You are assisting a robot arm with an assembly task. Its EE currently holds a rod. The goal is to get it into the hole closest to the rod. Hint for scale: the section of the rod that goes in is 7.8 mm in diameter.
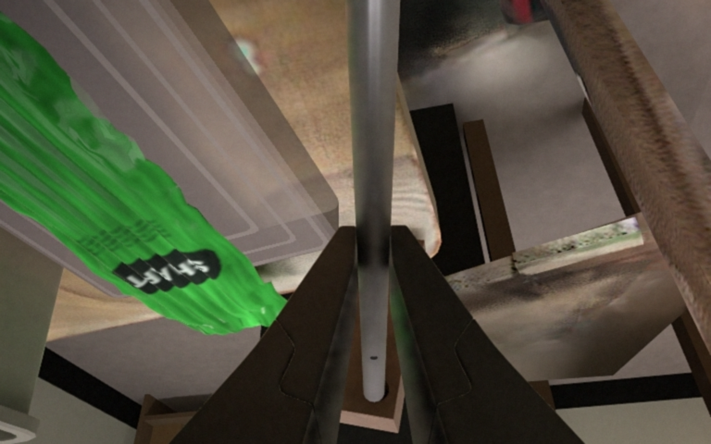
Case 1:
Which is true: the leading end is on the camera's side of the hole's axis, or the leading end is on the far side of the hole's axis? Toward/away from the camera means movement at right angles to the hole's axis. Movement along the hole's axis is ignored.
Camera's side
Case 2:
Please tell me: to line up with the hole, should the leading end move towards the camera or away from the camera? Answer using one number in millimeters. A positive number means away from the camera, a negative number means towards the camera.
3.9
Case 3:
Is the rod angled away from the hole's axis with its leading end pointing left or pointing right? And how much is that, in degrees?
8° left
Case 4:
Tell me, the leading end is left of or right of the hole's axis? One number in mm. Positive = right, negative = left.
-1.7
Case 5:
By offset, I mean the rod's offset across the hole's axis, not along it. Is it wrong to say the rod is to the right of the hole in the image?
Yes
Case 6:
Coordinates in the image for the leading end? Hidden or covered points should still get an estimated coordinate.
(373, 392)
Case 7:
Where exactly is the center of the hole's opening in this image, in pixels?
(377, 389)
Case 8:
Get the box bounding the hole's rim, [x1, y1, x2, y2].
[366, 377, 389, 400]
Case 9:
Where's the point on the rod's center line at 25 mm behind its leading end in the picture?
(373, 365)
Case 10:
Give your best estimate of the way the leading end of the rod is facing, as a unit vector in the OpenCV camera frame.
[0.03, 0.61, 0.79]
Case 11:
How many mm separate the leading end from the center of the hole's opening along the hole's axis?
8.4 mm
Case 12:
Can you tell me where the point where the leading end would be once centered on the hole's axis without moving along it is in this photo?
(374, 381)
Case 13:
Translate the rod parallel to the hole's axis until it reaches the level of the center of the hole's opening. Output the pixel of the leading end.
(376, 399)
